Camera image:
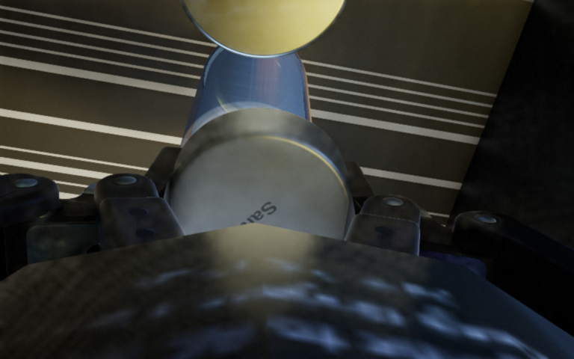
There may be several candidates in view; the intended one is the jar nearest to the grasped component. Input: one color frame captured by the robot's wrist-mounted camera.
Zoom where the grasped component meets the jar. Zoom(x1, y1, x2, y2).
zoom(110, 0, 460, 350)
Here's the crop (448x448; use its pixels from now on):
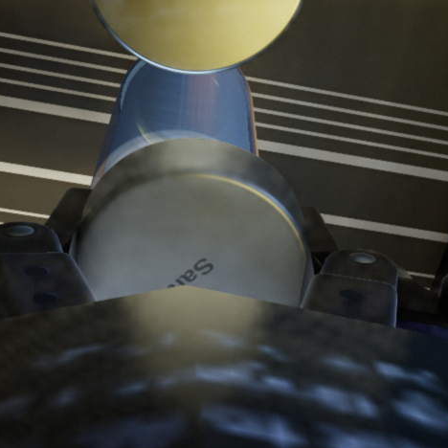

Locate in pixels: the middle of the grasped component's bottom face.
(193, 237)

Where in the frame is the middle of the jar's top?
(176, 215)

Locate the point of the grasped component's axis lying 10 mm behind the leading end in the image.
(191, 266)

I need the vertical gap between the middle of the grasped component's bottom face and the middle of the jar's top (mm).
32.8 mm

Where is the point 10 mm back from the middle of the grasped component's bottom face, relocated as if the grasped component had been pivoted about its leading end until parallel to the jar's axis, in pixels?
(192, 265)

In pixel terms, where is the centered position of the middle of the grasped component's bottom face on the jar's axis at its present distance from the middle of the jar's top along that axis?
(169, 294)

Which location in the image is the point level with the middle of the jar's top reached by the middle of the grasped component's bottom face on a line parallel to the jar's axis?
(196, 165)

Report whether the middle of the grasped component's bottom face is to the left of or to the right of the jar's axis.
right

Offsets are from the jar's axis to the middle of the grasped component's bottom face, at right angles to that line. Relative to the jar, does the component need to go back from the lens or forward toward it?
Back from the lens, 14.0 mm.
